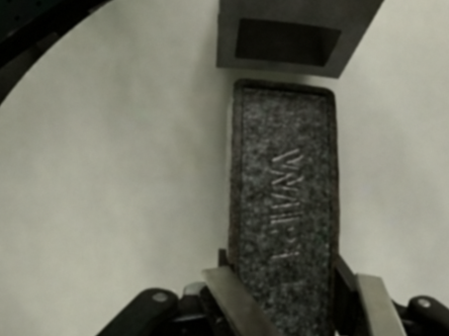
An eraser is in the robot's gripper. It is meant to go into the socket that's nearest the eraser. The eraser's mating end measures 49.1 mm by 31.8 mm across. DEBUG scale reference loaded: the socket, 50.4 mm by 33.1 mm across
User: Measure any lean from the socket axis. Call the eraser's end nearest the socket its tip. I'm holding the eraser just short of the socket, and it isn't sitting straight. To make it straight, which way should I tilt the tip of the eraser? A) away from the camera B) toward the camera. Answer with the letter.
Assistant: A
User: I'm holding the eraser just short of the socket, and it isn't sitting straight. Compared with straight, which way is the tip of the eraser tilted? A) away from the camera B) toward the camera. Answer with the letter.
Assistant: B
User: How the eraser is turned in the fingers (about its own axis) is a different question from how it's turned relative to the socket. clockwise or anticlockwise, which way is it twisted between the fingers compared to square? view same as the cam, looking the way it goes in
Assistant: clockwise
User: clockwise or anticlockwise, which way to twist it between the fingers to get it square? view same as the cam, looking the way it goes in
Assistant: anticlockwise
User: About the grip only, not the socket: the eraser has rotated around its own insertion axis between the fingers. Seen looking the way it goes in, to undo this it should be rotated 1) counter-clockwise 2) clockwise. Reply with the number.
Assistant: 1
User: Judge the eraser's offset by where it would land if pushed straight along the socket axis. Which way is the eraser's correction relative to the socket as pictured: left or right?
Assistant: Right
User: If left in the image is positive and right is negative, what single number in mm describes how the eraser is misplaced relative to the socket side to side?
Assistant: +5 mm
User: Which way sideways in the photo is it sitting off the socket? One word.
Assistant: left
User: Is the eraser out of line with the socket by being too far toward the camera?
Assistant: No
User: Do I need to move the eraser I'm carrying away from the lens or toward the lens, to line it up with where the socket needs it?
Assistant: I need to move it toward the lens.
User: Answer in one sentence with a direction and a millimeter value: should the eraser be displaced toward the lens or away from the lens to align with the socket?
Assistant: It should be displaced 8 mm toward the lens.
